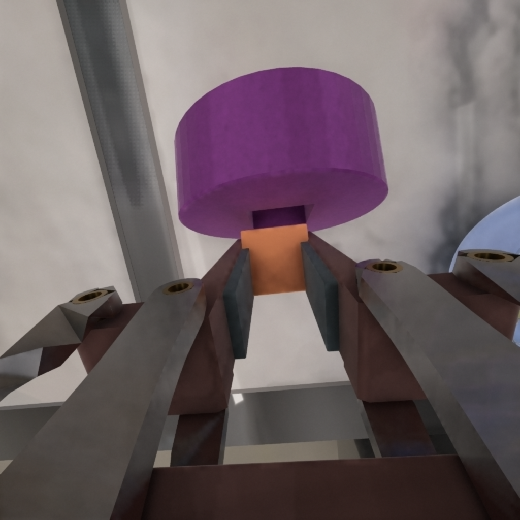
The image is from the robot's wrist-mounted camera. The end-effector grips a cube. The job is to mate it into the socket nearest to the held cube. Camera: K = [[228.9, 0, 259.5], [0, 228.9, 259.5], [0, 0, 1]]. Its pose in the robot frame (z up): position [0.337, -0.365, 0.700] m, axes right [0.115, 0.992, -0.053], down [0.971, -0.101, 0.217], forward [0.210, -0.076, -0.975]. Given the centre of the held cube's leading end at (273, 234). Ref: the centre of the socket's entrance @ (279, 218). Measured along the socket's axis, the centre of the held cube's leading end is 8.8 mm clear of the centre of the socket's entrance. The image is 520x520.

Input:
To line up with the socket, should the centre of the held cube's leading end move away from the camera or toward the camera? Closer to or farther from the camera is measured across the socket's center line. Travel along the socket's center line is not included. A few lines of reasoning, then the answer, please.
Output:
Leading end at (273, 234), socket at (279, 218)
Gap along the axis ≈ 8.8 mm
Pushed straight in, it lands at (271, 216)
Its miss has a component of 2.4 px toward the camera
Scale that way ≈ 0.58 px/mm
Offset = 2.4 / 0.58 = 4.1 mm
Answer: Away

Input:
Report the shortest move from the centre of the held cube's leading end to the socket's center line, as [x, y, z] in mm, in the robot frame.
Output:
[1.3, 4.1, -4.0]

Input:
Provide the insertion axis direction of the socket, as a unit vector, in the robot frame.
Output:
[-0.95, 0.00, -0.32]

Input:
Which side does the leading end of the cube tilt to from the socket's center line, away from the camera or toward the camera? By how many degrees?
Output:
0°

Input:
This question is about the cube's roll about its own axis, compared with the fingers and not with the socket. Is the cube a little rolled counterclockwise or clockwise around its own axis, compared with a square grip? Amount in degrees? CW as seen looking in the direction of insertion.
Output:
Clockwise, 2°

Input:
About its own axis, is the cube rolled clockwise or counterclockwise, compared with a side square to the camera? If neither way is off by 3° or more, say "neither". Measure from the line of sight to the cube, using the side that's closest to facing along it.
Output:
neither

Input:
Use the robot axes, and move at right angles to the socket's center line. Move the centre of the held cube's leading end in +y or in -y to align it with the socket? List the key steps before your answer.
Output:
Move right ≈ 4.0 mm, along [0.00, 1.00, 0.01]
Move away from the camera ≈ 4.2 mm, along [0.32, 0.01, -0.95]
y: 4.0 × 1.0 + 4.2 × 0.01 = 4.0 mm
Answer: +y

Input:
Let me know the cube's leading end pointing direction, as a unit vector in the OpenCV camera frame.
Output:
[-0.10, -0.99, 0.10]

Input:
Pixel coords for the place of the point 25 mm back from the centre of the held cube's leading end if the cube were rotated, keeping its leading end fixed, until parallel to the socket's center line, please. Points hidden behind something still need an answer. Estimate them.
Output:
(278, 287)

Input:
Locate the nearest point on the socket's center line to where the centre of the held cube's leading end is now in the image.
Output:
(281, 235)
